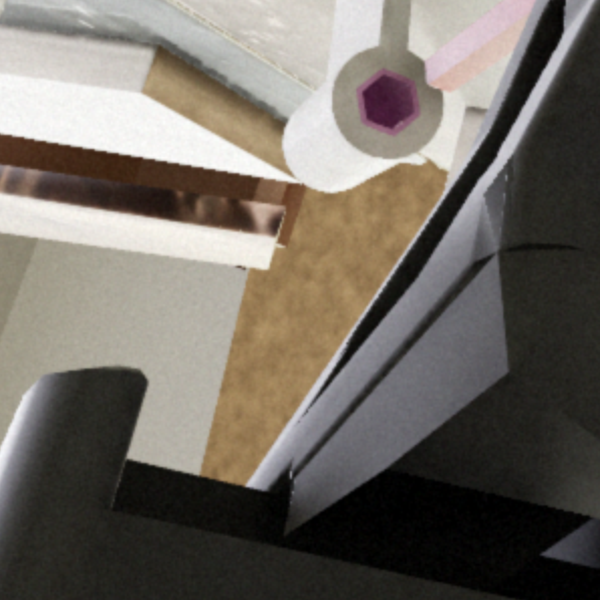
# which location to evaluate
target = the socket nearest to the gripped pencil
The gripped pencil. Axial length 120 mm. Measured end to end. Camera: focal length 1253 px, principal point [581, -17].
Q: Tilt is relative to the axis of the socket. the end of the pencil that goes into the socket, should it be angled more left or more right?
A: right
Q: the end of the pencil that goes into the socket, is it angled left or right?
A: left
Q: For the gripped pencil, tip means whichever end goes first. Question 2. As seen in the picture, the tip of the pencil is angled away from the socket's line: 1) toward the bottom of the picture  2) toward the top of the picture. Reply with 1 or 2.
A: 1
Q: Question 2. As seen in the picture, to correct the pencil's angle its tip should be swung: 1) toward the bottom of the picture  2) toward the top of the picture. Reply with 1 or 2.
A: 2
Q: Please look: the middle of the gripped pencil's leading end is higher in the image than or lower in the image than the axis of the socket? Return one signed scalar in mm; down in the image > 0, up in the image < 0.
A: -4
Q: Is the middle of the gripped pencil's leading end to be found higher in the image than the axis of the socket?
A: yes
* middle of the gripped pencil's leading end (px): [428, 82]
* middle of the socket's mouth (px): [388, 102]
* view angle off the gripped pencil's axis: 22°
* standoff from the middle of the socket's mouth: 1 mm
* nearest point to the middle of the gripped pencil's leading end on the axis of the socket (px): [389, 101]
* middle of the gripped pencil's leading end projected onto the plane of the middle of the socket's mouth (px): [427, 83]
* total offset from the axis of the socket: 8 mm
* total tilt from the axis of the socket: 3°
